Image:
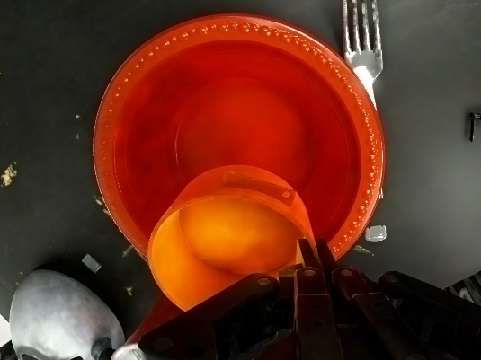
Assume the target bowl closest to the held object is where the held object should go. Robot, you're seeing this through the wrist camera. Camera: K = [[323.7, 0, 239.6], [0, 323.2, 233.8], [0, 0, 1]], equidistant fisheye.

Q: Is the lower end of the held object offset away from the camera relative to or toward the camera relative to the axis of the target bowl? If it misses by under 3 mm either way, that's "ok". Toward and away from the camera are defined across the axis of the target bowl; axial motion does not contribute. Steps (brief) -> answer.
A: Leading end at [241, 224], target bowl at [227, 167]
Gap along the axis ≈ 5.4 mm
Pushed straight in, it lands at [242, 220]
Its miss has a component of 46.1 px away from the camera
Scale that way ≈ 1.55 px/mm
Offset = 46.1 / 1.55 = 29.7 mm
Final answer: Away

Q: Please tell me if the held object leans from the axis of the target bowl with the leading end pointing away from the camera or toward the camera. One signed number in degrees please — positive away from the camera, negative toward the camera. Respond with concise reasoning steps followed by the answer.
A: If it were straight, the held object would be seen about 30° from end-on
It's seen about 34° from end-on
Its tail end leans 34 - 30 = 4° away from the camera, so its leading end points toward the camera
Final answer: -4

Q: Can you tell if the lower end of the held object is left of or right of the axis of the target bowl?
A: Right
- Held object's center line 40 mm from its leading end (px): [232, 269]
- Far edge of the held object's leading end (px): [224, 270]
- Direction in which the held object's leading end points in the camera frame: [0.11, -0.57, 0.81]
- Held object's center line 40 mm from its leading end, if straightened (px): [231, 264]
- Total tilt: 4 degrees
